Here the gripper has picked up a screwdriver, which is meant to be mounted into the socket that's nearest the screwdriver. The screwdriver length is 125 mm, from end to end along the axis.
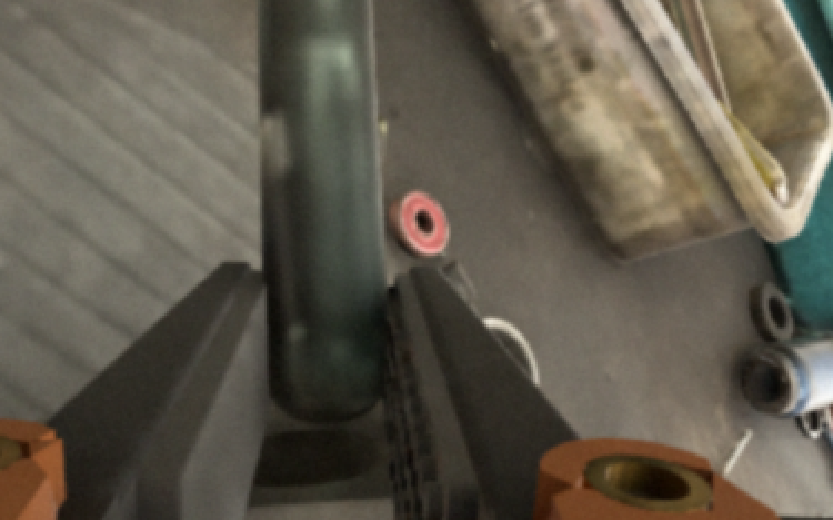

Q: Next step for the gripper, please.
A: Swing the screwdriver's back end 3.3° away from the camera, pivoting on its leading end. Shift the screwdriver 4 mm left and 8 mm toward the camera. Then guide it straight in.

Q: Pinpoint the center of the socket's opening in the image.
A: [301, 456]

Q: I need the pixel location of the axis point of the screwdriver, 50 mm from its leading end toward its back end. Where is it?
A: [306, 46]

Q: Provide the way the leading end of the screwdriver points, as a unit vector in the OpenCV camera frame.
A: [0.06, 0.92, 0.38]

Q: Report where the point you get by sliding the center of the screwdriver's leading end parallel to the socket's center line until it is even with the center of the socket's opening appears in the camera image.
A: [330, 429]

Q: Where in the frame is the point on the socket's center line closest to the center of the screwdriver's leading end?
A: [300, 447]

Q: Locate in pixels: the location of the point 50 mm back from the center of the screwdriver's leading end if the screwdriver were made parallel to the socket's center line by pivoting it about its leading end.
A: [311, 47]
